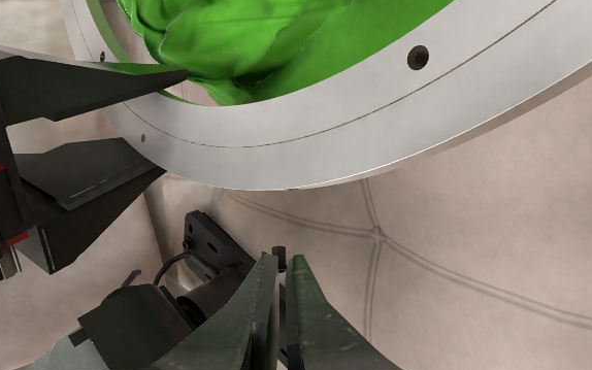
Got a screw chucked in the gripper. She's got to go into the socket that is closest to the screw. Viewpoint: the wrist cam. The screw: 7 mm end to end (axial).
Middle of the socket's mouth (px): (292, 189)
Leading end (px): (278, 248)
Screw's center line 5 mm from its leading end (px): (279, 264)
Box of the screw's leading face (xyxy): [271, 245, 285, 250]
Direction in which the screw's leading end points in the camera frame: [-0.03, -0.89, 0.46]
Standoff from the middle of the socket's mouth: 17.4 mm
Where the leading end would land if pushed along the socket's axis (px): (276, 189)
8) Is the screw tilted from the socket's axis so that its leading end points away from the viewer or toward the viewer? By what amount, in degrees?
Away, 23°
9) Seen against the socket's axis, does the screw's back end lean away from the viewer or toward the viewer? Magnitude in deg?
Toward, 23°
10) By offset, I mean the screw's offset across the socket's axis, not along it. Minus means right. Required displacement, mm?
-4.9 mm
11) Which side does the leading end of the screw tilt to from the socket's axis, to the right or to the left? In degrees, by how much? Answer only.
Left, 1°
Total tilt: 23°
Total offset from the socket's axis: 4.9 mm
